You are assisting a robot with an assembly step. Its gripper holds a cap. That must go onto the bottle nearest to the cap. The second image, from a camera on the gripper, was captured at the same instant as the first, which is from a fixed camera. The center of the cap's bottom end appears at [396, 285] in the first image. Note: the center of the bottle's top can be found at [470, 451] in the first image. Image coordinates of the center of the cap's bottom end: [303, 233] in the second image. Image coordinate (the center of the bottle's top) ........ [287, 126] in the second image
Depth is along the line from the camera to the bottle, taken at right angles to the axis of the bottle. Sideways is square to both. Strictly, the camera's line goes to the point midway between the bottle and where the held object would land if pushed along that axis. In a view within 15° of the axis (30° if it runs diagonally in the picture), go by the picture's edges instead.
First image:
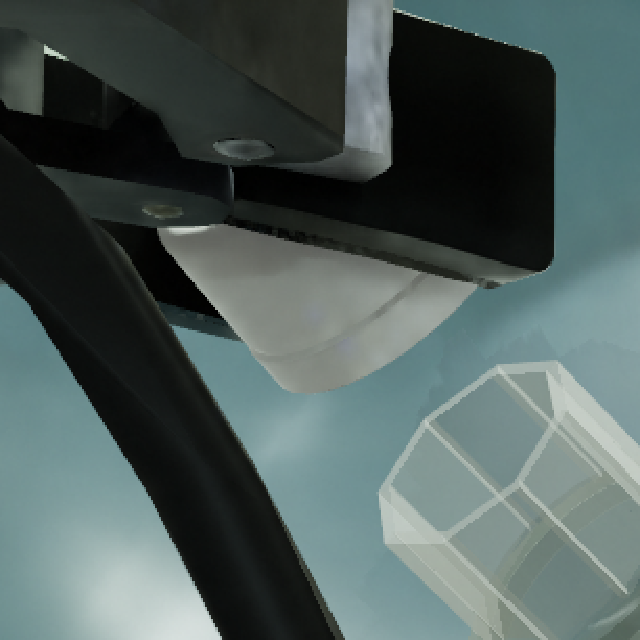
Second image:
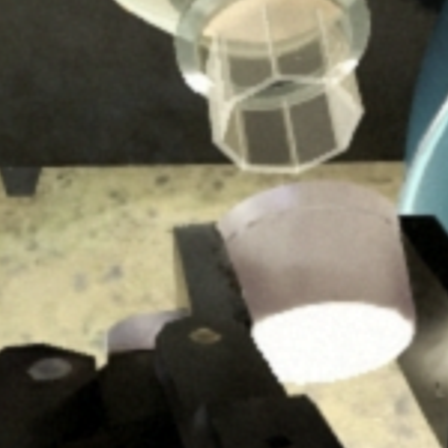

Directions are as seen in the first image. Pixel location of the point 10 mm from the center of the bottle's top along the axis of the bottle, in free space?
[404, 384]
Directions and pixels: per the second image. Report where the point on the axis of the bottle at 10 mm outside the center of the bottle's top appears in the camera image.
[295, 174]
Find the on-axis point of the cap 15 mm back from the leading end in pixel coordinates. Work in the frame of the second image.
[316, 316]
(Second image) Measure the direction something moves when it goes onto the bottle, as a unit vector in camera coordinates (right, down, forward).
[-0.03, -0.82, 0.57]
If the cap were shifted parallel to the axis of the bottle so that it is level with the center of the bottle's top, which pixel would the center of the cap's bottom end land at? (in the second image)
[290, 161]
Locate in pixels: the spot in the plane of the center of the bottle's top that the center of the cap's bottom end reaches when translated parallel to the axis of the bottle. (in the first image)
[494, 387]
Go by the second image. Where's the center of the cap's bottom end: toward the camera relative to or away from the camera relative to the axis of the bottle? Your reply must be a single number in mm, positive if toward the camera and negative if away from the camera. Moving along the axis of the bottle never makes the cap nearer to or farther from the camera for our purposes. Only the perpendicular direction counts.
-8.7
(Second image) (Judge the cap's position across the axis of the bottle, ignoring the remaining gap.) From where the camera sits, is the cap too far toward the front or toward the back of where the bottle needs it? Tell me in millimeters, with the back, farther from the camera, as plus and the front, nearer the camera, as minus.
+8.7 mm
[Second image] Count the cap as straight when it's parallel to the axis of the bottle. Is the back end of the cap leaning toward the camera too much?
No
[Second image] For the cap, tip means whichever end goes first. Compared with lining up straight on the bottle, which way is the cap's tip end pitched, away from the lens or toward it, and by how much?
Toward the lens, 4°
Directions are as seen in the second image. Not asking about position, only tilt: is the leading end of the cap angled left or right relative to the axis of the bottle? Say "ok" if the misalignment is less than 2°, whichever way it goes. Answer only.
ok
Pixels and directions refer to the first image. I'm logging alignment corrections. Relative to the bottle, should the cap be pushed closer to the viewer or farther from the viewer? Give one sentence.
It should be pushed closer to the viewer.
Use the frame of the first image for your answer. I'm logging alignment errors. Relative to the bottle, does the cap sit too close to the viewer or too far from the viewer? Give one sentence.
It sits too far from the viewer.
